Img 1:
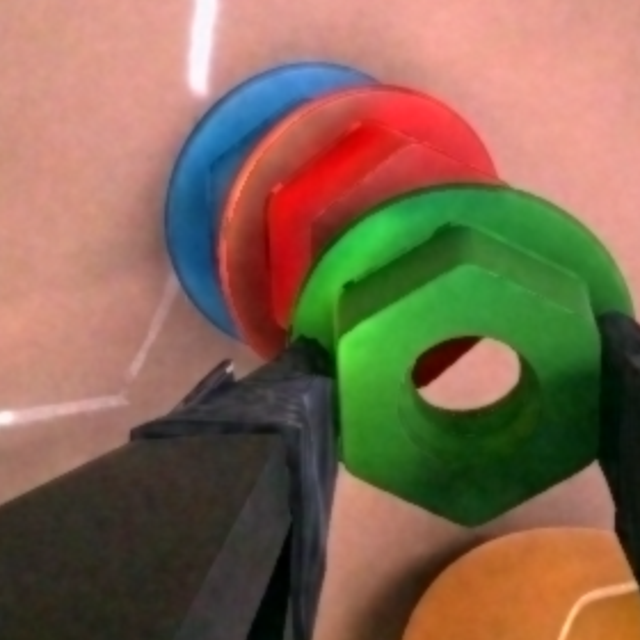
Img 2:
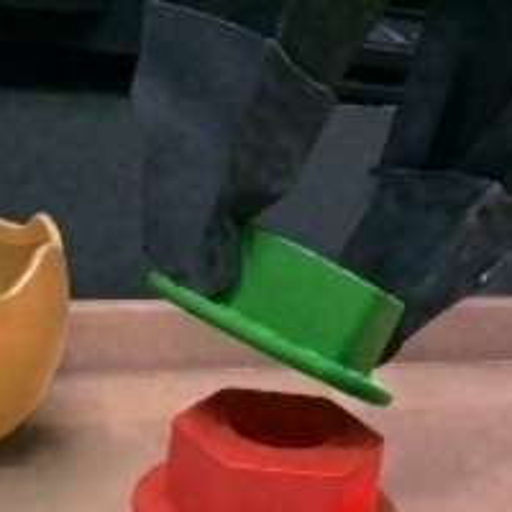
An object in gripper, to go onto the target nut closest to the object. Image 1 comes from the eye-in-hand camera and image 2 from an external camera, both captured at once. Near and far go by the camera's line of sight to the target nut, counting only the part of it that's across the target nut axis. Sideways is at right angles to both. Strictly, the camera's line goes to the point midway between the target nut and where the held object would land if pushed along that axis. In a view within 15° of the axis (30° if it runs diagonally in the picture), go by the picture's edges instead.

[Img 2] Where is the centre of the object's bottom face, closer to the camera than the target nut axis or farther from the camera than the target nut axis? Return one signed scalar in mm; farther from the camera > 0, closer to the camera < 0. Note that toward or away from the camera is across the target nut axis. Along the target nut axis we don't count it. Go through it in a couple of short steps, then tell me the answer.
Img 2: leading end at (266, 347), target nut at (280, 425)
Img 1: leading end at (461, 344), target nut at (418, 270)
Let g be the gap along the axis, d the offset away from img 2's camera, and s the offset to the right in img 2
s ≈ -3.2 mm
In img 2 it looks 9.5 mm out along the axis: 0.92 g + 0.4 d = 9.5
In img 1 it looks 4.4 mm across the axis (down is positive): 1.0 d = 4.4
Solving: g = 8.4 mm, d = 4.4 mm
Final answer: 4.4

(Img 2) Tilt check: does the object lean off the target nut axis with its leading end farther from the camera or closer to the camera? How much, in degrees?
Closer, 18°

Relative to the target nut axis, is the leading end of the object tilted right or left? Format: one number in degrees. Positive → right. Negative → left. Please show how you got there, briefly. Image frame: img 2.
Leading end at (266, 347)
10 mm back along its center line: (303, 278)
If it were straight, that would be at (277, 273)
The difference has a component of 26.6 px right
At about 8.02 px/mm, that's 26.6 / 8.02 = 3.3 mm
Its tail end leans asin(3.3 / 10) = 19° that way, so its leading end points left
Final answer: -19
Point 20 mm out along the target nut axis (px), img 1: (521, 327)
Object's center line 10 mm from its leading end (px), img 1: (467, 387)
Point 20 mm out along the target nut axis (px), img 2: (303, 276)
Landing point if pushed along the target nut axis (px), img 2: (257, 408)
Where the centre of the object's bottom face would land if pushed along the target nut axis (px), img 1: (421, 319)

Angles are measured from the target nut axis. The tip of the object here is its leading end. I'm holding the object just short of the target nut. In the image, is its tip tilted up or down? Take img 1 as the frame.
Up

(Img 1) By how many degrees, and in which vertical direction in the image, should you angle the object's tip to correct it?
18° down

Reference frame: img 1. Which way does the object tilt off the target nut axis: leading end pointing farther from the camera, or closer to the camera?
Farther

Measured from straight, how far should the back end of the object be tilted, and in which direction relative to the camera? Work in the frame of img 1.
20°, away from the camera
